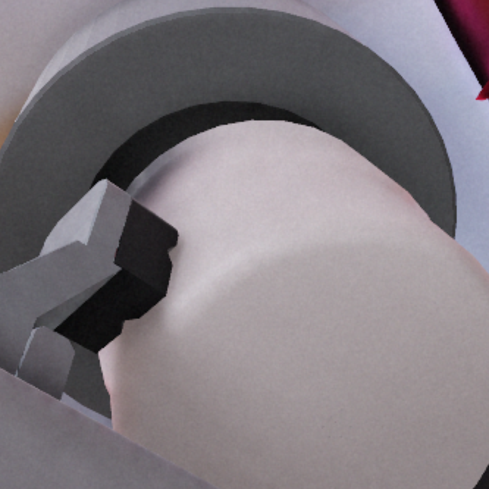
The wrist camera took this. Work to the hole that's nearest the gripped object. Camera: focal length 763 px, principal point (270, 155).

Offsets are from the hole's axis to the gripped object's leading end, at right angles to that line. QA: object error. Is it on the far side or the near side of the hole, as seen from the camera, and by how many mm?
Near side, 1 mm
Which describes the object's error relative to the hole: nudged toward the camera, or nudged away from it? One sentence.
It's nudged toward the camera.
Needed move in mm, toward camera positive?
-1 mm
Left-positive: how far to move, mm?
4 mm
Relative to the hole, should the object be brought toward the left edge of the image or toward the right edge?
It should be brought toward the left edge.
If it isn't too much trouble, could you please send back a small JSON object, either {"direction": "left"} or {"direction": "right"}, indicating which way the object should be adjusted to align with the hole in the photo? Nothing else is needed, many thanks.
{"direction": "left"}
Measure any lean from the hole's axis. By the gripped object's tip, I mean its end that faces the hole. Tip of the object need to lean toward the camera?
Yes
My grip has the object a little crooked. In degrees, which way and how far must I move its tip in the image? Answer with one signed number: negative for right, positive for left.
-6°
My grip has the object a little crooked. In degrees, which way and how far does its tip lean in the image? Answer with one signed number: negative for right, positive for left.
6°
